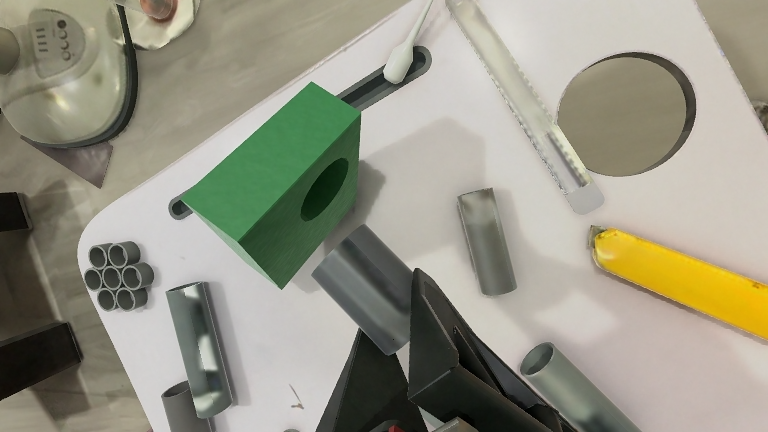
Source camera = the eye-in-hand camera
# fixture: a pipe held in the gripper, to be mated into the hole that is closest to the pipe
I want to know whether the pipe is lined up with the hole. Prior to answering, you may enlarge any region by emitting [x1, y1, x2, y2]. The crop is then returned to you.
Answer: [160, 80, 460, 380]
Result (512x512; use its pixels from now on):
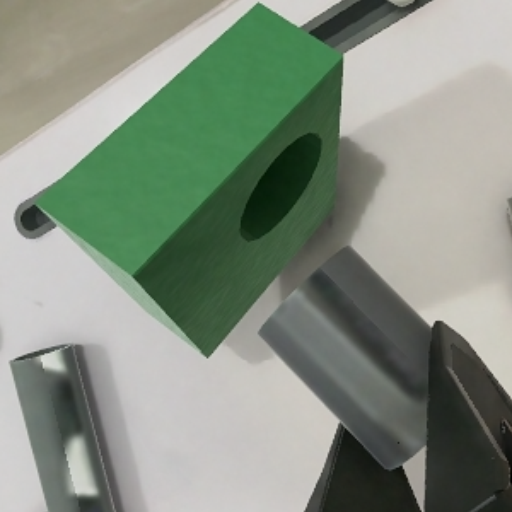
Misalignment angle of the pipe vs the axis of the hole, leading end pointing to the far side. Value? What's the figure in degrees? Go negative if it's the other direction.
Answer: -5
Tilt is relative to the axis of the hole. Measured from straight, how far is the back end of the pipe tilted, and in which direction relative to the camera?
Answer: 5°, away from the camera
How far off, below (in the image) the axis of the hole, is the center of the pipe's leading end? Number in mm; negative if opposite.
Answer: 23.9
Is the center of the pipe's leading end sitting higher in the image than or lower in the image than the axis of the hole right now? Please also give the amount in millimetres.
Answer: Lower, 23.9 mm
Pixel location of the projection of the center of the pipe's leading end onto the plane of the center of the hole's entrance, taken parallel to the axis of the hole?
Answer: (227, 234)
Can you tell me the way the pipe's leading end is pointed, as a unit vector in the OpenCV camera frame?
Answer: [-0.71, -0.70, 0.08]
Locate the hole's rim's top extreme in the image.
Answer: (320, 136)
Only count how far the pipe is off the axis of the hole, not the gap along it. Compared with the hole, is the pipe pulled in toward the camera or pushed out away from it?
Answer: Pulled in
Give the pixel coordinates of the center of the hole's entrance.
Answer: (282, 188)
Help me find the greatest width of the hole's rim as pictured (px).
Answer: 130 px
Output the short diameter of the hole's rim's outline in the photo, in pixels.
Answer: 43 px
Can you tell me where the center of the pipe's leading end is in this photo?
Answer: (305, 289)
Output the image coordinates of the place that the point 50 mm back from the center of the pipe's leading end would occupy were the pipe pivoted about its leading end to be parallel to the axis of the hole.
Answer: (434, 382)
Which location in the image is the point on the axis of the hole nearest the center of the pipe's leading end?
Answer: (354, 237)
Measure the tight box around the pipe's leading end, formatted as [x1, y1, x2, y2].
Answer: [257, 244, 350, 335]
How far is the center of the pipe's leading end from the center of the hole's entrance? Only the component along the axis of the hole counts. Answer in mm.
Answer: 32.0 mm
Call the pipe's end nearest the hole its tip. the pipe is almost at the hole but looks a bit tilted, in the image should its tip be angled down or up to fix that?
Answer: its tip should be angled down.
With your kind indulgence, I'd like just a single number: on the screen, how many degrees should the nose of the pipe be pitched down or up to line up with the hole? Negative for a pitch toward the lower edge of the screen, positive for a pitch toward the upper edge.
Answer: -10°
